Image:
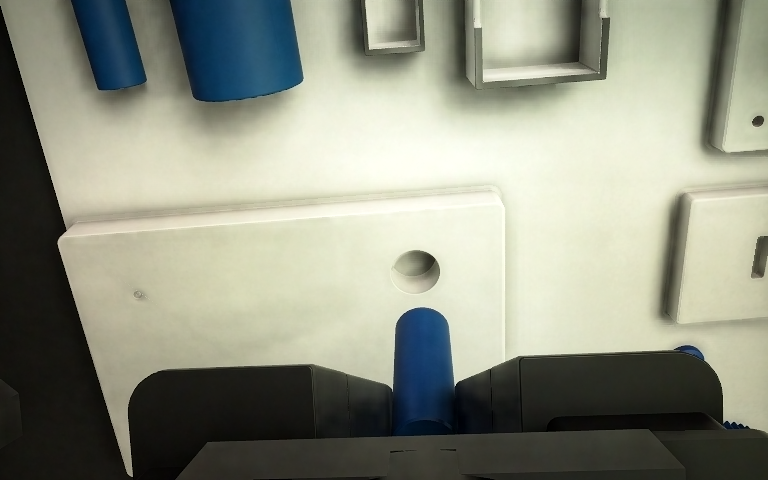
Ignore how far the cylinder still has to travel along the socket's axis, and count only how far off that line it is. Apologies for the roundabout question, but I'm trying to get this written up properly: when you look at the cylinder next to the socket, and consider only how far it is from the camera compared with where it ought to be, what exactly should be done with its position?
Move it closer to the camera
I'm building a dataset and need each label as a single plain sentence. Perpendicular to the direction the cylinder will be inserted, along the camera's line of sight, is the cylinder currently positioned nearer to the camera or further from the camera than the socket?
It is positioned further from the camera.
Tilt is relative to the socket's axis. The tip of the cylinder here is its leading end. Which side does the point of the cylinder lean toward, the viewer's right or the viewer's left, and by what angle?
The viewer's right, 4°
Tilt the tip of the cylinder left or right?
Left
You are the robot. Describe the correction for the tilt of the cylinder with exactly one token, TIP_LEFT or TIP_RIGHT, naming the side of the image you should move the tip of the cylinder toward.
TIP_LEFT
